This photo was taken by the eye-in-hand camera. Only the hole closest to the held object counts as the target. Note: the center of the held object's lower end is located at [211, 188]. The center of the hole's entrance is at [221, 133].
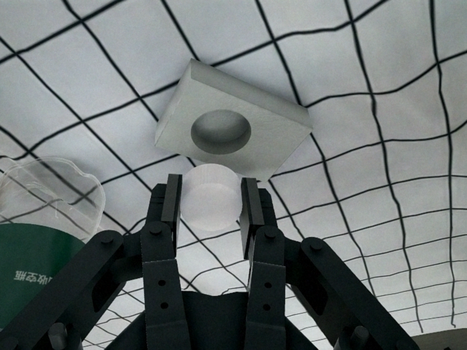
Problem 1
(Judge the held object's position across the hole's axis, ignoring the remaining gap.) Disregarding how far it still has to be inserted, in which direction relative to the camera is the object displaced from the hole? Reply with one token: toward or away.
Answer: away
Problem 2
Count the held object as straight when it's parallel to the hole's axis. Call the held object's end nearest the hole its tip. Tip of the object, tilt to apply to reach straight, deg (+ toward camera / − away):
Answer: 12°
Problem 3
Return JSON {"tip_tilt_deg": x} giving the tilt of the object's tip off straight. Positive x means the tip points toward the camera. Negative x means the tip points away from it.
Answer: {"tip_tilt_deg": -12}
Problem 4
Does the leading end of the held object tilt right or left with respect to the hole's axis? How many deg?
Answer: Right, 1 degree
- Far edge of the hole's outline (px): [221, 154]
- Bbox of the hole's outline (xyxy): [190, 109, 251, 154]
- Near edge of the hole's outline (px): [220, 109]
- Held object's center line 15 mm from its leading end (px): [211, 206]
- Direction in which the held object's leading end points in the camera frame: [-0.05, -0.58, 0.81]
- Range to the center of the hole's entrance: 20.9 cm
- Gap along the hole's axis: 23.6 mm
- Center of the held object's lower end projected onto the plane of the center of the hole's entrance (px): [210, 156]
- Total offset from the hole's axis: 18.2 mm
